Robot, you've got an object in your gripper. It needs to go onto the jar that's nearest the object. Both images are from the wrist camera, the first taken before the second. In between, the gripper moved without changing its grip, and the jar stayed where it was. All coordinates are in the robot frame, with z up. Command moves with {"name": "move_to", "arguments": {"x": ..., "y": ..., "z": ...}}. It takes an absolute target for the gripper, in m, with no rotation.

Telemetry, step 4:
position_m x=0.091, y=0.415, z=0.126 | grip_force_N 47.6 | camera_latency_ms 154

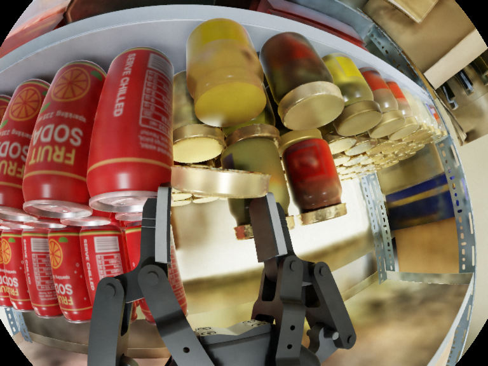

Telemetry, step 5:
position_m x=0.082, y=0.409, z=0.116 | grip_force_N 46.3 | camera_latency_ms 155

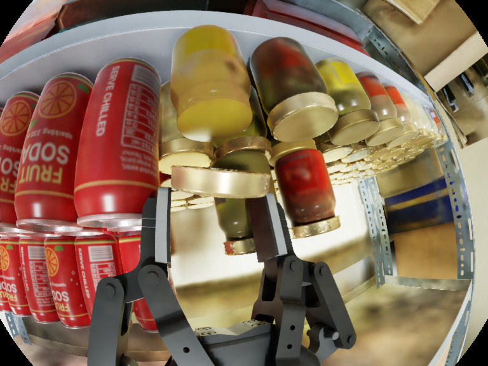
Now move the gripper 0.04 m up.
{"name": "move_to", "arguments": {"x": 0.082, "y": 0.409, "z": 0.156}}
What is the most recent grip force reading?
46.3 N
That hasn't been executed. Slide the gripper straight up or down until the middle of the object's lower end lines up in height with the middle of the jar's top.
{"name": "move_to", "arguments": {"x": 0.082, "y": 0.409, "z": 0.088}}
